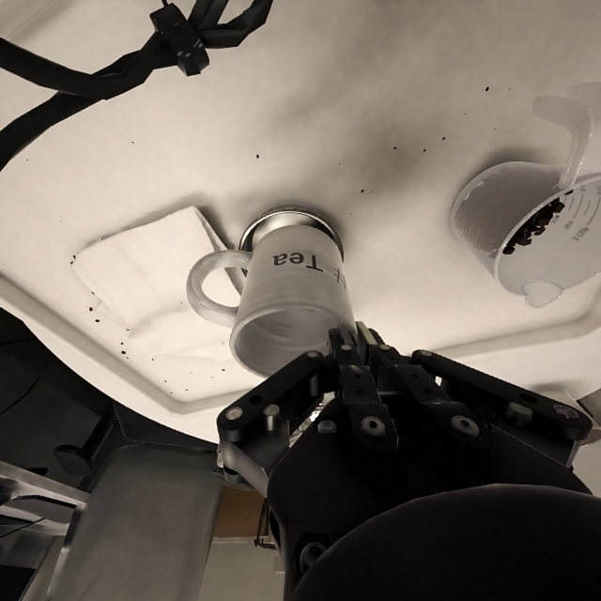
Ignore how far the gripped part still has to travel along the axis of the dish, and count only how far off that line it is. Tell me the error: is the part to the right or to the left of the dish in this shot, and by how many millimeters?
To the right, 5.4 millimeters

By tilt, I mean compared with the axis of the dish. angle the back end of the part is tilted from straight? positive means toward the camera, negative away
-4°
